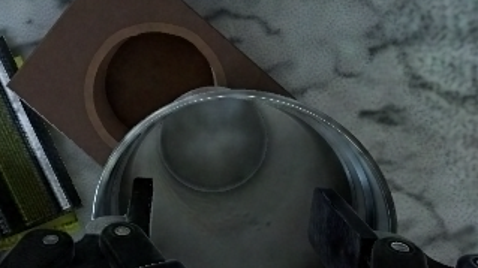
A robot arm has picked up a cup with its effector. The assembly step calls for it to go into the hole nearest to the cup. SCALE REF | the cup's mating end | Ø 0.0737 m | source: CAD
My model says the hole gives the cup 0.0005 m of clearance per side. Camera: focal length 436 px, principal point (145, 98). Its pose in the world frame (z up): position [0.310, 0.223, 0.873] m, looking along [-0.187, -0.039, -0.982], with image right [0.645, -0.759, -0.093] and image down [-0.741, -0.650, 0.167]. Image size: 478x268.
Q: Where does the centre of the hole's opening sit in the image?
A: (154, 94)
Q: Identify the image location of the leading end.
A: (213, 138)
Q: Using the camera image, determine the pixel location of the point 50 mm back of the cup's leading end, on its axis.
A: (220, 166)
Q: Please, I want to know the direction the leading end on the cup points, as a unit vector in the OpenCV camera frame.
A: [0.08, -0.18, 0.98]
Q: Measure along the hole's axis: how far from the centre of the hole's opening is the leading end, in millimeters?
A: Hard to tell from nearly end-on: roughly 0 to 12 mm. A look from the side would help.
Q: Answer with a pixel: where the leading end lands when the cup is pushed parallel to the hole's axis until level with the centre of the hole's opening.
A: (213, 138)
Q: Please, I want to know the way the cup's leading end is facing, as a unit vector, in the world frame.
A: [0.00, 0.01, -1.00]
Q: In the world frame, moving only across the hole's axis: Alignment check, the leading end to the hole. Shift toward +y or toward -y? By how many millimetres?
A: +y, 43.4 mm
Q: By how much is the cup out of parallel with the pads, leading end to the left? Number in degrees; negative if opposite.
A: -3
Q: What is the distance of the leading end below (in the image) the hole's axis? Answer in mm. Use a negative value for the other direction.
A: 26.1
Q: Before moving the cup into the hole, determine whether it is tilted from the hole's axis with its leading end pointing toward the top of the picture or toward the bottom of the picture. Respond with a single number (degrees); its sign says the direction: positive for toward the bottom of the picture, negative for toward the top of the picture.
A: 0
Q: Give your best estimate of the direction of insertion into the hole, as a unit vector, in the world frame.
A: [0.00, 0.00, -1.00]
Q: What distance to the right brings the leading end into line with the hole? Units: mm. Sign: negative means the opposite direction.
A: -34.9
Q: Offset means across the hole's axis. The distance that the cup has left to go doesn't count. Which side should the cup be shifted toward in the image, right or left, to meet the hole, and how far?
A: Left, 34.9 mm
